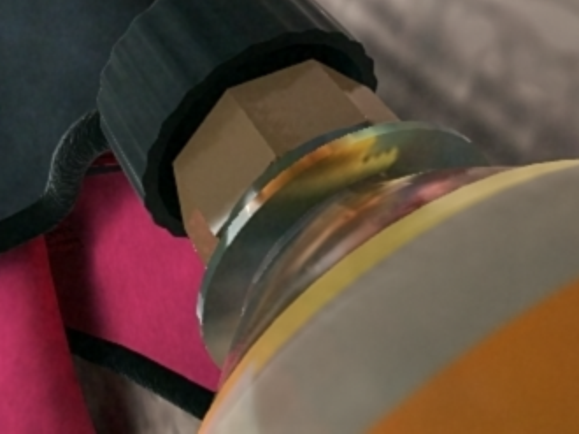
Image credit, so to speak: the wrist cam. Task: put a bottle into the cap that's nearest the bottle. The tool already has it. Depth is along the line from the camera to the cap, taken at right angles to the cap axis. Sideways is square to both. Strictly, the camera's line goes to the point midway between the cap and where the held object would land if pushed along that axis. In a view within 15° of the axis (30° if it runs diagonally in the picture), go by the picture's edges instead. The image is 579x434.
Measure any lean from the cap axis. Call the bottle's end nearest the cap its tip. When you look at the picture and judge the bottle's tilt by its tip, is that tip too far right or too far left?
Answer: The tip is too far right.
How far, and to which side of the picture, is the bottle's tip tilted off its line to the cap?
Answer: 2° to the right
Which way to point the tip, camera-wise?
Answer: Toward the camera.
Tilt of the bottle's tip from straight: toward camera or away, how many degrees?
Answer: Away, 8°
